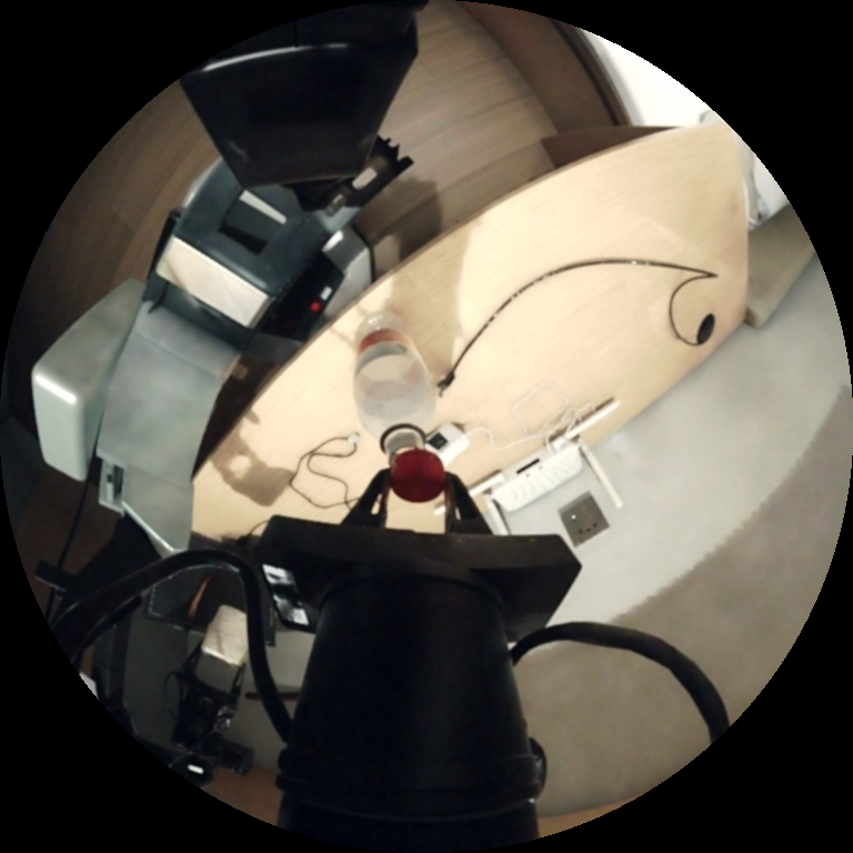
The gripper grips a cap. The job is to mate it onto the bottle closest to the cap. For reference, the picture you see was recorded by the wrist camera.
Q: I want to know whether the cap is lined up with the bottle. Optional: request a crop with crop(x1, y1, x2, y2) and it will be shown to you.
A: crop(350, 390, 470, 510)
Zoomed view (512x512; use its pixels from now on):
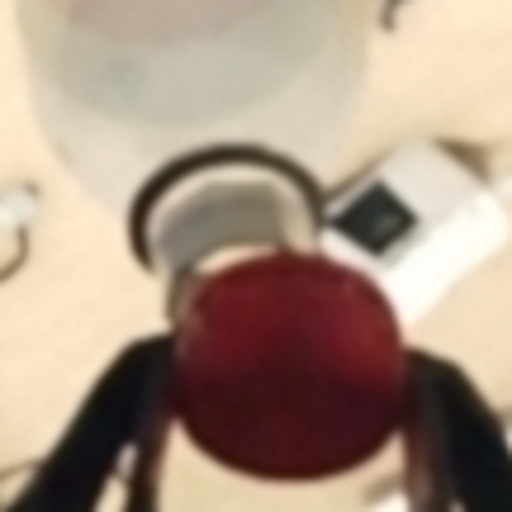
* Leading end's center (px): [291, 329]
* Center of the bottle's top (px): [243, 297]
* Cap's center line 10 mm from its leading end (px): [289, 385]
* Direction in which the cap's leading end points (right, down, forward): [0.01, -0.65, 0.76]
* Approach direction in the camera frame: [-0.20, -0.66, 0.72]
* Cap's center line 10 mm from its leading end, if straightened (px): [305, 386]
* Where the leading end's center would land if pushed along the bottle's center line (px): [270, 243]
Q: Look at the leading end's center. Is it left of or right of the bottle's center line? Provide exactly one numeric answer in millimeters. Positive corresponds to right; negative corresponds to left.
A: 6
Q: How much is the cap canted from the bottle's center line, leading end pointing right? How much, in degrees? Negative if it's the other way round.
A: 12
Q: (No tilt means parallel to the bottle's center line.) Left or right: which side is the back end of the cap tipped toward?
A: Left
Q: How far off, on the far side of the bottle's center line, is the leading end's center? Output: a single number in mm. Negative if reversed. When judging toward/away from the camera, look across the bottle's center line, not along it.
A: -10
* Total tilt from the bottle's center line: 13°
